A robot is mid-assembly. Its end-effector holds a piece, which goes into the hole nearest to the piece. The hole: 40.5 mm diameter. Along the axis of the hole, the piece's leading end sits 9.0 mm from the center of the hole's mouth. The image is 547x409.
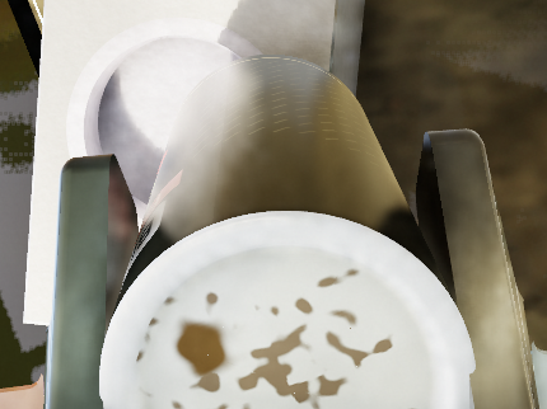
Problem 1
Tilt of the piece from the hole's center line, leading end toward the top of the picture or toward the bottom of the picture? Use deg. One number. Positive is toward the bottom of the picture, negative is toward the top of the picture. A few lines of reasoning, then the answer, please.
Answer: Leading end at (271, 152)
50 mm back along its center line: (273, 246)
If it were straight, that would be at (249, 197)
The difference has a component of 49.0 px toward the bottom of the picture
At about 6.77 px/mm, that's 49.0 / 6.77 = 7.2 mm
Its rear end leans asin(7.2 / 50) = 8° that way, so its leading end points toward the top of the picture
=> -8
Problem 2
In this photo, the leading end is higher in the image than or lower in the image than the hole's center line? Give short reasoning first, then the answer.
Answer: Leading end at (271, 152), hole at (179, 132)
Gap along the axis ≈ 9.0 mm
Pushed straight in, it lands at (273, 146)
Its miss has a component of 13.2 px toward the bottom of the picture
Scale that way ≈ 4.82 px/mm
Offset = 13.2 / 4.82 = 2.7 mm
=> Lower
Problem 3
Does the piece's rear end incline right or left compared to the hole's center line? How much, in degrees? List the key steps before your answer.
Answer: Leading end at (271, 152)
50 mm back along its center line: (273, 246)
If it were straight, that would be at (249, 197)
The difference has a component of 23.8 px right
At about 6.86 px/mm, that's 23.8 / 6.86 = 3.5 mm
Its rear end leans asin(3.5 / 50) = 4° that way, so its leading end points left
=> 4 degrees right
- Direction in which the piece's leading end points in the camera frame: [0.01, -0.23, 0.97]
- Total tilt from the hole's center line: 9 degrees
